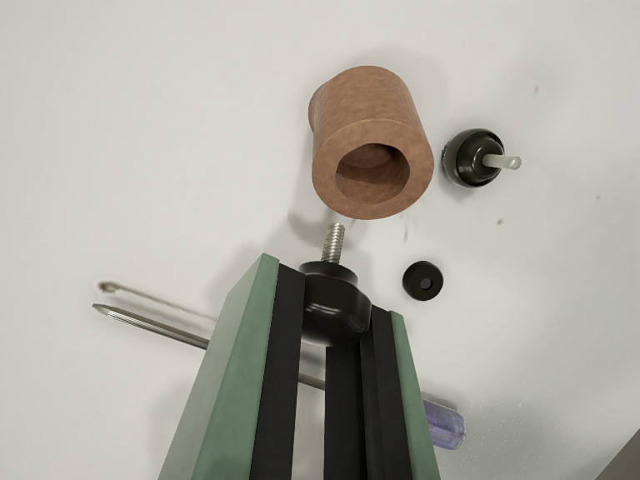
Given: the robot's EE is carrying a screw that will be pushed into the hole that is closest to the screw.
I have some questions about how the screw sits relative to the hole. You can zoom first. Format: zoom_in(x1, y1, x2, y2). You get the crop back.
zoom_in(180, 80, 530, 430)
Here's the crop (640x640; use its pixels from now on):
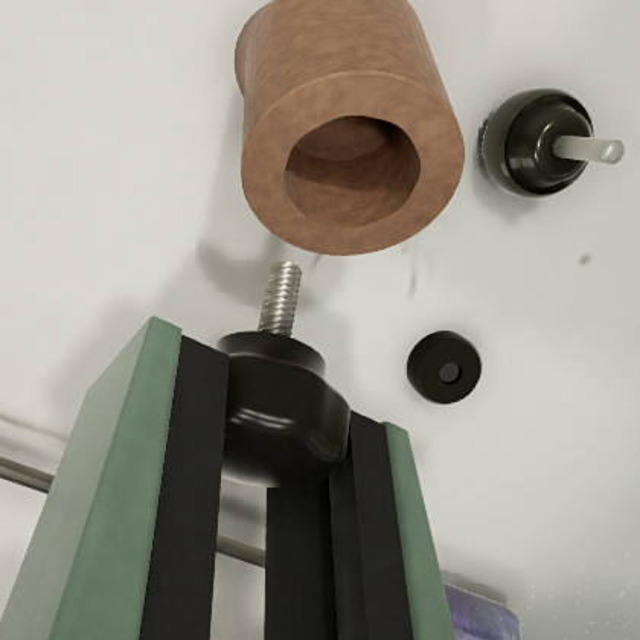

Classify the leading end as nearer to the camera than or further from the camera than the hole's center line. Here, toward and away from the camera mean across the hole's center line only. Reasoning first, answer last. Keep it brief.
Leading end at (285, 271), hole at (351, 175)
Gap along the axis ≈ 12.6 mm
Pushed straight in, it lands at (284, 223)
Its miss has a component of 41.6 px further from the camera
Scale that way ≈ 4.44 px/mm
Offset = 41.6 / 4.44 = 9.4 mm
=> further

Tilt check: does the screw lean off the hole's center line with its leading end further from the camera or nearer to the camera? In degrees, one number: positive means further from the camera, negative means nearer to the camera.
-11
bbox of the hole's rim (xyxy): [284, 115, 421, 227]
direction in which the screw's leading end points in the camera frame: [0.17, -0.83, 0.53]
